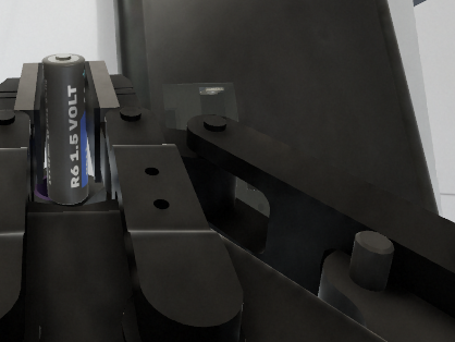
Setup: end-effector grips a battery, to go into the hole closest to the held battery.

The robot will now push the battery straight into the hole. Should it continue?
Not yet. Move the battery 3.7 mm left and 6.8 mm to the far side. Then slide it straight in.
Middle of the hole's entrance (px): [57, 186]
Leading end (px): [68, 194]
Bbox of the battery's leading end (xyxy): [47, 183, 88, 205]
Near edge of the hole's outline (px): [57, 198]
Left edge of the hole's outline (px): [36, 187]
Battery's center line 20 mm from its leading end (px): [66, 140]
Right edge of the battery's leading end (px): [88, 193]
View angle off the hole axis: 60°
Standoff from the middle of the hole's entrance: 1.0 mm
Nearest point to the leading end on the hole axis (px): [57, 184]
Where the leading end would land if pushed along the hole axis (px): [68, 197]
